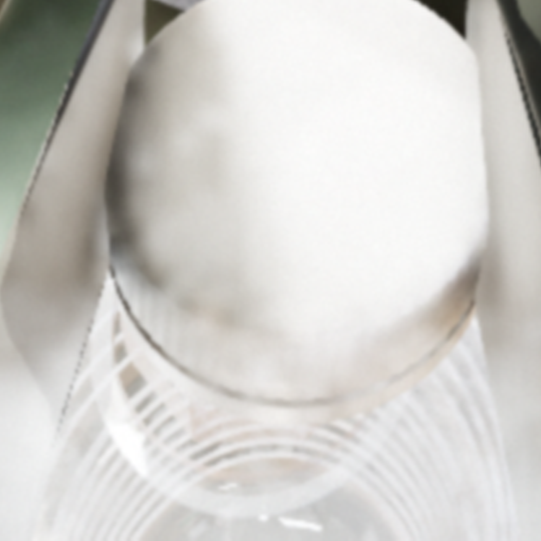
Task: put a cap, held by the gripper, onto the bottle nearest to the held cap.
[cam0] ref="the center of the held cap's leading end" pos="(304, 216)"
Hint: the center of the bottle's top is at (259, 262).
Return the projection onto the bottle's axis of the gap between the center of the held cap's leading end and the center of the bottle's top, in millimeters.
13 mm

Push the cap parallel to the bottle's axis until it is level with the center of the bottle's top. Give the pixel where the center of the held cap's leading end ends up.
(301, 287)

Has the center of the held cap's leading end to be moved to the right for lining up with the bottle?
No

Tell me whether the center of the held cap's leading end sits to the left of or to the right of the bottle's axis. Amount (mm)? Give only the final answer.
Right, 3 mm

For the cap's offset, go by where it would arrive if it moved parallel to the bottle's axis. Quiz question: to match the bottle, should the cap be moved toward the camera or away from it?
Away from it

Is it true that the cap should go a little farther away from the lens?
Yes

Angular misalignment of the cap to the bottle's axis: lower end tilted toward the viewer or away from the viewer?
Toward

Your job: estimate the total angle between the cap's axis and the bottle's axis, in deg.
4.9°
